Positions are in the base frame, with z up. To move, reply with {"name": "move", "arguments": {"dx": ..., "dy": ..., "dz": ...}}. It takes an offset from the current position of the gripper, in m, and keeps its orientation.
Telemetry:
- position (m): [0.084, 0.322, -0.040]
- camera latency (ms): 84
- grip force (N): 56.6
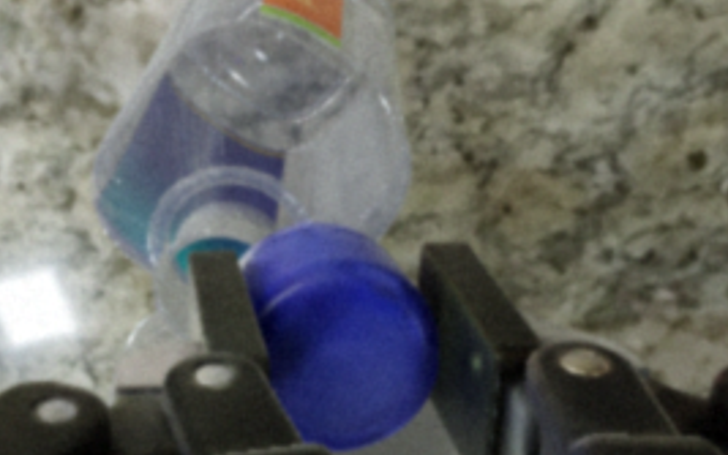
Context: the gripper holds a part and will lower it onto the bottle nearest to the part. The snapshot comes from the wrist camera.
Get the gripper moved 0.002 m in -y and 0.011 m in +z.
{"name": "move", "arguments": {"dx": 0.000, "dy": -0.002, "dz": 0.011}}
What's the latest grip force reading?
56.6 N
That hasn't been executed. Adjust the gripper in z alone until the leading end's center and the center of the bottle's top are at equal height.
{"name": "move", "arguments": {"dx": 0.000, "dy": 0.000, "dz": -0.015}}
